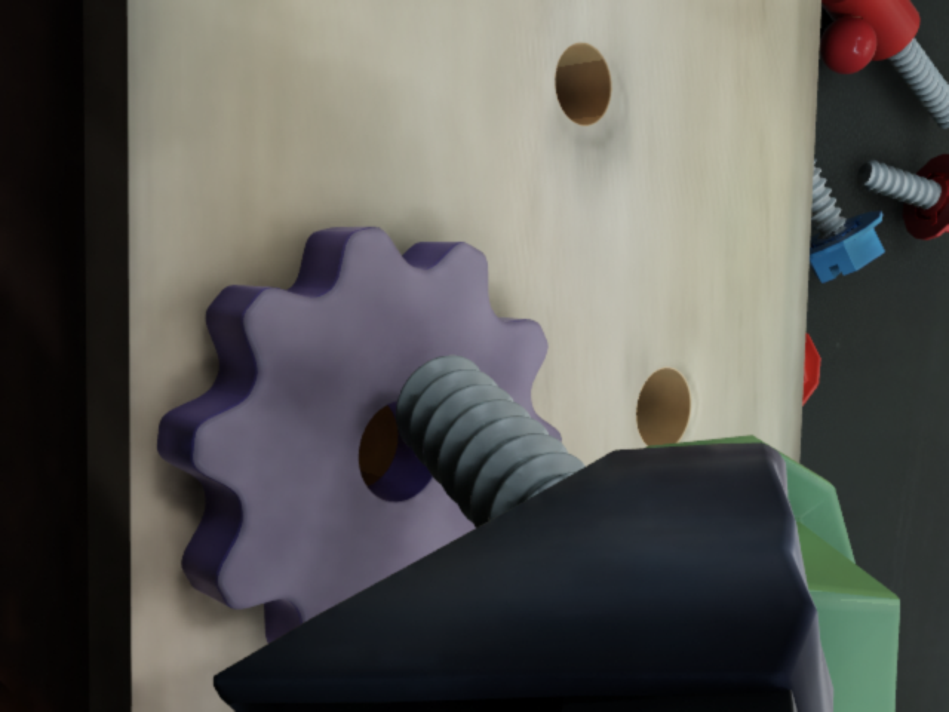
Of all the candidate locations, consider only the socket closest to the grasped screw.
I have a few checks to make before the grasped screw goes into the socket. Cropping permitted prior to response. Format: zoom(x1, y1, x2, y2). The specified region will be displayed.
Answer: zoom(310, 180, 670, 540)
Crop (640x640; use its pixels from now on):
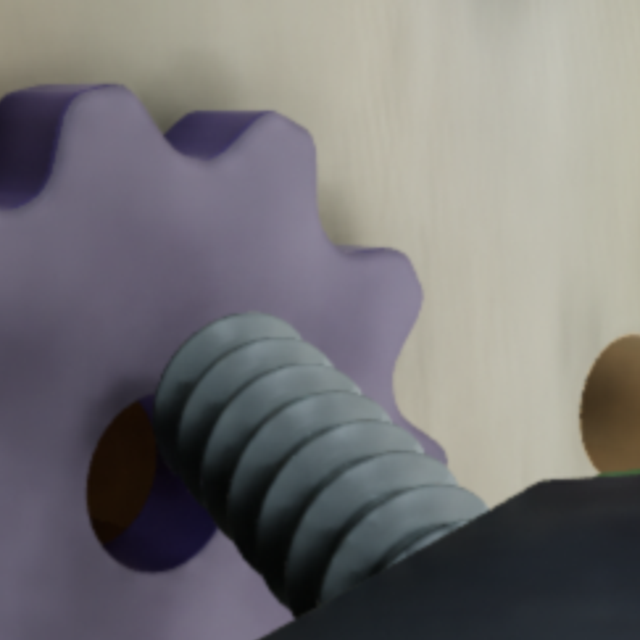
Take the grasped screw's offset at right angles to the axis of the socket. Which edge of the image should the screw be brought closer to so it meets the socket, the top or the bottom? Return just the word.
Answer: bottom
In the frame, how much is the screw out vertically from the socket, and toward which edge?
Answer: 7.1 mm, toward the top edge
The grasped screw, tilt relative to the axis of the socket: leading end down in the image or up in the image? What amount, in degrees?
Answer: 20° up
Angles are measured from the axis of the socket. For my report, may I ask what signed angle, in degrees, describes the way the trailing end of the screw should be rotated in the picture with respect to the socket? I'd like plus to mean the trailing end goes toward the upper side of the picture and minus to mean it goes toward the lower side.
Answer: +20°
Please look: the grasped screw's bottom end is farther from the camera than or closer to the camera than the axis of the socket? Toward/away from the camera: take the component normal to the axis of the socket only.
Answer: Closer
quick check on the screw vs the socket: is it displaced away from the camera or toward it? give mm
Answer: toward the camera, 2.5 mm
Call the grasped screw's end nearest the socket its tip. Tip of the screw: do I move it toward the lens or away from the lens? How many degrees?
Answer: Toward the lens, 11°
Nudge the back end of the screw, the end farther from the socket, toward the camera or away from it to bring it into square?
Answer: Away from it
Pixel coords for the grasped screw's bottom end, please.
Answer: (229, 383)
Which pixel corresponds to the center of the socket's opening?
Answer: (162, 482)
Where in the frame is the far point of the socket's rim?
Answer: (231, 495)
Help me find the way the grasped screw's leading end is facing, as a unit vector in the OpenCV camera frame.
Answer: [-0.41, -0.37, 0.84]
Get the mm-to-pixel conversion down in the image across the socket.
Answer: 15.1
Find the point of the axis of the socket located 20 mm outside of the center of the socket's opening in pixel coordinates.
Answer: (366, 532)
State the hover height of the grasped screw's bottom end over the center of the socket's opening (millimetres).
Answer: 7.7
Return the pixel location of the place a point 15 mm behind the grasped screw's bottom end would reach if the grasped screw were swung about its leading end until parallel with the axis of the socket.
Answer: (392, 411)
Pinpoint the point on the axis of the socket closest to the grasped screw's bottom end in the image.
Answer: (235, 500)
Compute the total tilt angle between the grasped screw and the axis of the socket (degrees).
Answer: 22
